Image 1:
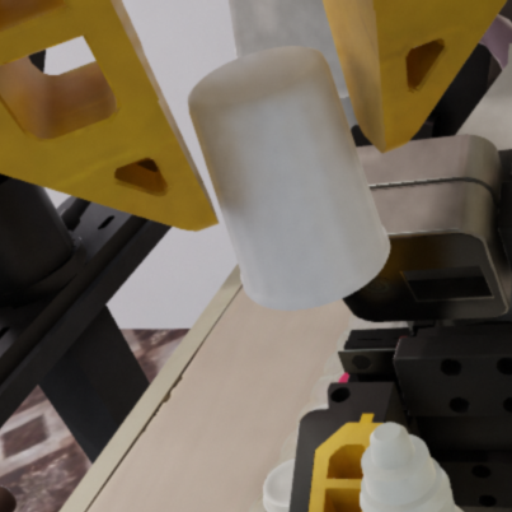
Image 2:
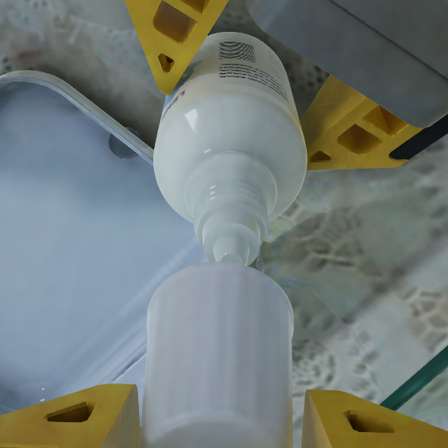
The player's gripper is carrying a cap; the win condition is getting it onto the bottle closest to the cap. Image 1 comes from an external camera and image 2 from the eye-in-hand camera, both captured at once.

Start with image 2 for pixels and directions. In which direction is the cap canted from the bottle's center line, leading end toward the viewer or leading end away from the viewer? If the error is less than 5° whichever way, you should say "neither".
neither
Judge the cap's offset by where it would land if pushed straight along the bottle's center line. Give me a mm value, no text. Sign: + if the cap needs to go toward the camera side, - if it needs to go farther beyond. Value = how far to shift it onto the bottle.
-8.9
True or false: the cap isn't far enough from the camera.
True
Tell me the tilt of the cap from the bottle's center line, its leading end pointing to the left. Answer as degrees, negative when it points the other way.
-0.2
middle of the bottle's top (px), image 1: [386, 431]
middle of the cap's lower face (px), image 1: [316, 265]
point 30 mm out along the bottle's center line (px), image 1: [343, 289]
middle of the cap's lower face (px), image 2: [220, 319]
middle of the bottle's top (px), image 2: [231, 263]
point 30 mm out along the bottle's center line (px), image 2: [231, 357]
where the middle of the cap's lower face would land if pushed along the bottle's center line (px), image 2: [222, 227]
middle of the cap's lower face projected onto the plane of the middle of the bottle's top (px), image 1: [363, 407]
